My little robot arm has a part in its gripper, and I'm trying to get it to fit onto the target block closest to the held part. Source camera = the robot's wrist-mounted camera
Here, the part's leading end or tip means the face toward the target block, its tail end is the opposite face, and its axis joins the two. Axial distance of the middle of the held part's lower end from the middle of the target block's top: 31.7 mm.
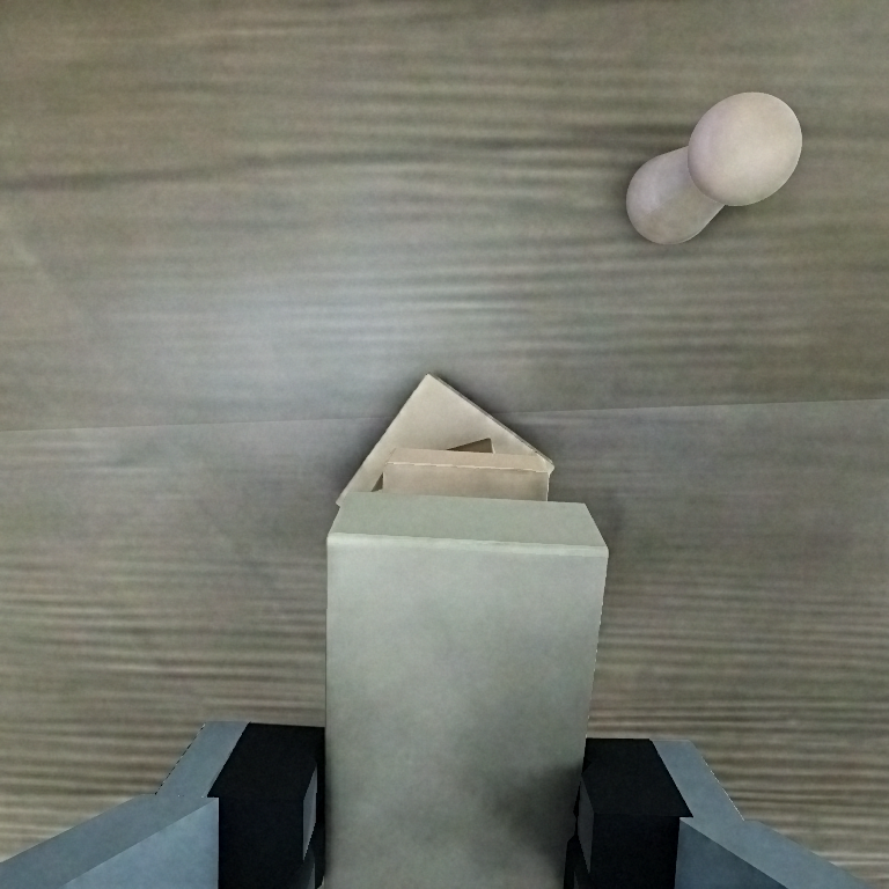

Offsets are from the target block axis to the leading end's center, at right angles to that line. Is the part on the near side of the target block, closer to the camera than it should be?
Yes
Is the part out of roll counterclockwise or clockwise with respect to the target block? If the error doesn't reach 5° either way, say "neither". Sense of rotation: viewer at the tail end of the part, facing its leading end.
neither
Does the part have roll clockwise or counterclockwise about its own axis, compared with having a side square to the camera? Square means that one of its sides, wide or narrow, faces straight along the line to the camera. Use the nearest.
Clockwise
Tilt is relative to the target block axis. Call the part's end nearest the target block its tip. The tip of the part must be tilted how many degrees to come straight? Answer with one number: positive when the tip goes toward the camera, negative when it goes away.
-5.6°
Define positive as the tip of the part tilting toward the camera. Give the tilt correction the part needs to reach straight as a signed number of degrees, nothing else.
-5.6
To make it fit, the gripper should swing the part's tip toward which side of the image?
Right
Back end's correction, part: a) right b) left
b
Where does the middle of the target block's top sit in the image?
(456, 636)
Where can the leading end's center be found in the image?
(452, 712)
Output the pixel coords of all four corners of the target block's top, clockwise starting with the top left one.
(380, 459), (552, 469), (525, 798), (367, 787)
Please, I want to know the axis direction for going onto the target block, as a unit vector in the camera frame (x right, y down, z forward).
[0.04, -0.17, 0.99]
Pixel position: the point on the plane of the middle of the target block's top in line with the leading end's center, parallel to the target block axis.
(456, 614)
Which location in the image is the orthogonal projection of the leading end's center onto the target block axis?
(451, 740)
